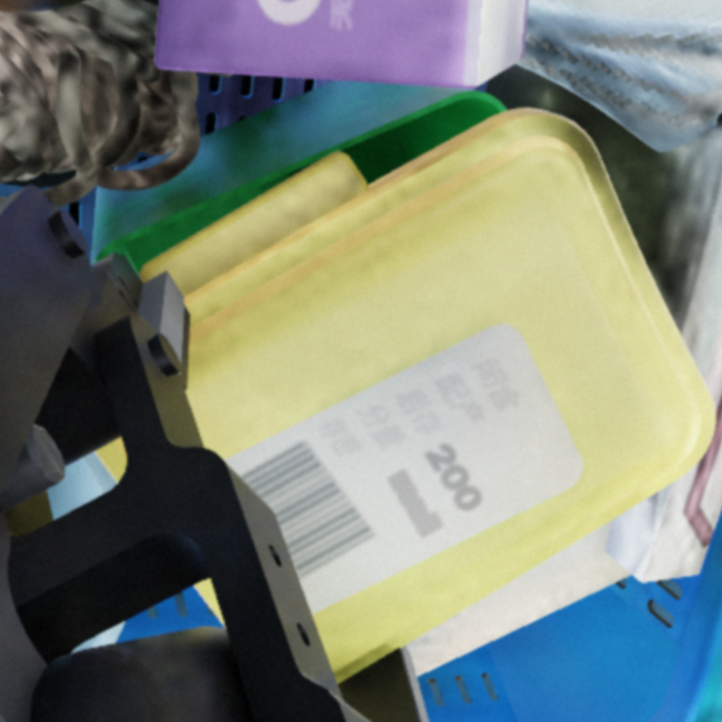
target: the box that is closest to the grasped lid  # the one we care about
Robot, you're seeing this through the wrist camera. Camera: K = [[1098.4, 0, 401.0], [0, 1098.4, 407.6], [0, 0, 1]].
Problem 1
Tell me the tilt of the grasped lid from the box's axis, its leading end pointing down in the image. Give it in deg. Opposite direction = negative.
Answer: 3.7
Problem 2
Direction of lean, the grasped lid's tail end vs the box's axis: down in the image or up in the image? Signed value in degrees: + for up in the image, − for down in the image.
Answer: 3.7
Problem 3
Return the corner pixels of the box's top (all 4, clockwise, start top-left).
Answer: (68, 258), (500, 72), (587, 376), (221, 548)
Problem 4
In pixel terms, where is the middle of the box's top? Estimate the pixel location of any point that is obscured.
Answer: (353, 323)
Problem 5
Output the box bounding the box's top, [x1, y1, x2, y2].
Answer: [68, 72, 587, 548]
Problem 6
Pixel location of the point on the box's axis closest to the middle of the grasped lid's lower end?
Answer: (409, 395)
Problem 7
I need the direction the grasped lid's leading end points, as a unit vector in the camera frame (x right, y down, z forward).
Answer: [-0.25, -0.34, 0.91]
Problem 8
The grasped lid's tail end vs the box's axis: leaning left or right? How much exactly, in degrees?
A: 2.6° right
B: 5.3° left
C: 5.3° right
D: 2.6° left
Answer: D
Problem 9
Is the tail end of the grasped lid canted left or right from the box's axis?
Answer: left
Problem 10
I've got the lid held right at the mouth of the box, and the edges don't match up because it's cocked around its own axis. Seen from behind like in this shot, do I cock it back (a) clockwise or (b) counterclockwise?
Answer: a
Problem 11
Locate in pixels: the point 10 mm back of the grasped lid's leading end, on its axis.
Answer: (419, 411)
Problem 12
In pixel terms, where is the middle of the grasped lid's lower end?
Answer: (403, 390)
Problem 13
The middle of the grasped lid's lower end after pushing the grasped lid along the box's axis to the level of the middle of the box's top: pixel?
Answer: (348, 319)
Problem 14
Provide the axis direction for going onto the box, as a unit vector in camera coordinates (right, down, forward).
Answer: [-0.29, -0.39, 0.87]
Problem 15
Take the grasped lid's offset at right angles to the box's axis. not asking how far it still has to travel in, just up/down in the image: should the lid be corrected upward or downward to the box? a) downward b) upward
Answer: a
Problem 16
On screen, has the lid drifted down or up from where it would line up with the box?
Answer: Up
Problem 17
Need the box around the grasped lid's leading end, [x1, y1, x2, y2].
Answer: [79, 109, 701, 672]
